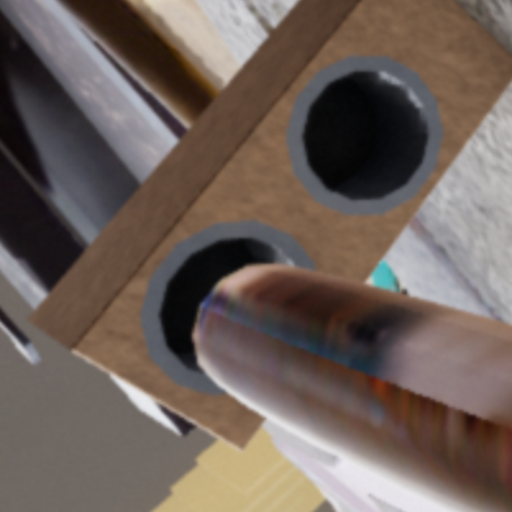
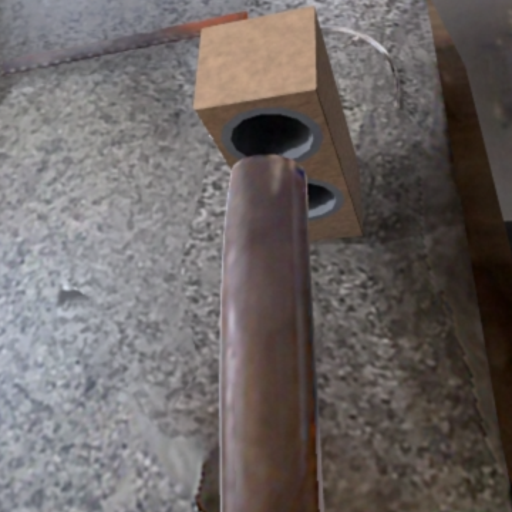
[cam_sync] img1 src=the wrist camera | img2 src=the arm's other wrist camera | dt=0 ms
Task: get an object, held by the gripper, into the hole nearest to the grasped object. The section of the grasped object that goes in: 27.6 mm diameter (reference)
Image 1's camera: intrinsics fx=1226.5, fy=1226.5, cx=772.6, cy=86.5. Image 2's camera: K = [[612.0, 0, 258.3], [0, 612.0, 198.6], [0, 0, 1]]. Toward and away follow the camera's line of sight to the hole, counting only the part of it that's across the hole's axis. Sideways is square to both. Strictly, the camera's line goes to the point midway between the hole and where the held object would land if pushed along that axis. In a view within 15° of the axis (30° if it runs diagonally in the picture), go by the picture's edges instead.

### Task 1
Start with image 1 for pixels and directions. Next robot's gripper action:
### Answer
Move the object 1.6 mm toward the top of the picture. Then slide it straight in.
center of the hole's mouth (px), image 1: (235, 307)
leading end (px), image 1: (259, 327)
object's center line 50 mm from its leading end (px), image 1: (367, 372)
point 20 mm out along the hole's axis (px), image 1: (271, 322)
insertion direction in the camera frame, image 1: [-0.67, -0.02, 0.74]
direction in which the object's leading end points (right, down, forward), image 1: [-0.67, -0.01, 0.74]
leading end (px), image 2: (268, 174)
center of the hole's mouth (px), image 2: (271, 139)
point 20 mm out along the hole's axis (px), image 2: (270, 187)
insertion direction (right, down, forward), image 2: [0.03, -0.86, 0.50]
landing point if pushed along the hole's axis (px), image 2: (269, 137)
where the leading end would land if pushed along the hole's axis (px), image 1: (232, 314)
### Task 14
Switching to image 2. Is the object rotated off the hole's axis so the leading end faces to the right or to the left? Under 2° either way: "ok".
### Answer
ok
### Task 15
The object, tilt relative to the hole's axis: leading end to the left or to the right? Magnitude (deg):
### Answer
left, 1°
